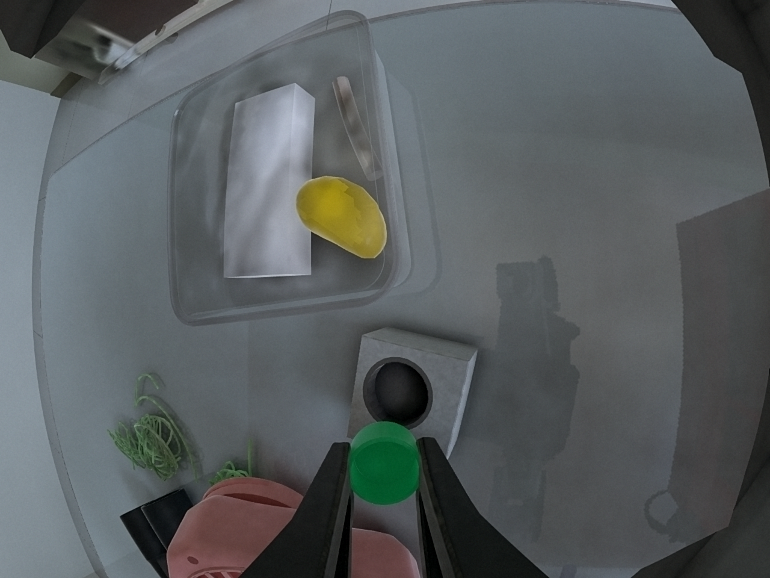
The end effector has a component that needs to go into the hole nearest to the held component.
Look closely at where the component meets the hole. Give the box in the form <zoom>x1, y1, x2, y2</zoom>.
<zoom>280, 310, 500, 530</zoom>
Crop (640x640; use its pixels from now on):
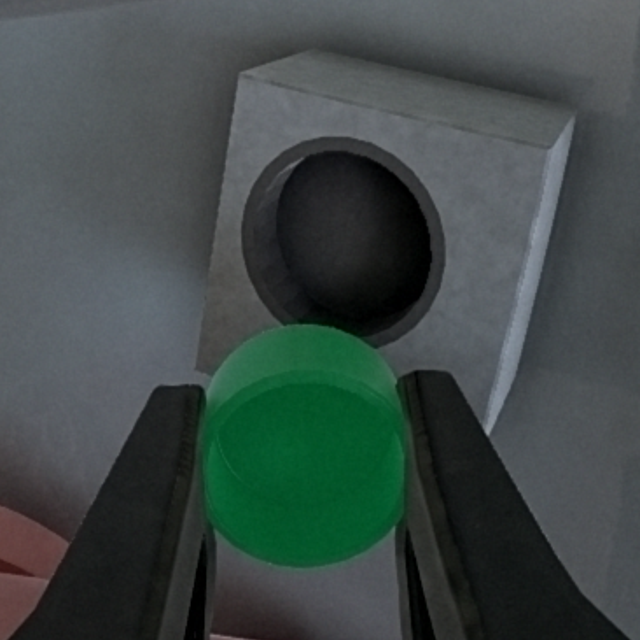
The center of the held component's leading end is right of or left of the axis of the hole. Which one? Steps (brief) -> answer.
Leading end at [303, 419], hole at [339, 247]
Gap along the axis ≈ 23.2 mm
Pushed straight in, it lands at [371, 338]
Its miss has a component of 33.3 px right
Scale that way ≈ 7.89 px/mm
Offset = 33.3 / 7.89 = 4.2 mm
So: right
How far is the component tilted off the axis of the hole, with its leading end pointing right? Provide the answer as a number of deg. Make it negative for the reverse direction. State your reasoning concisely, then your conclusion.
Leading end at [303, 419]
10 mm back along its center line: [305, 465]
If it were straight, that would be at [265, 463]
The difference has a component of 37.8 px right
At about 10.08 px/mm, that's 37.8 / 10.08 = 3.7 mm
Its rear end leans asin(3.7 / 10) = 22° that way, so its leading end points left
So: -22
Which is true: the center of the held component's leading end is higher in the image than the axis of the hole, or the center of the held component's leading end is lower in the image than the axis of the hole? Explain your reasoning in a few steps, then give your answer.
Leading end at [303, 419], hole at [339, 247]
Gap along the axis ≈ 23.2 mm
Pushed straight in, it lands at [371, 338]
Its miss has a component of 87.5 px down in the image
Scale that way ≈ 7.6 px/mm
Offset = 87.5 / 7.6 = 11.5 mm
So: lower
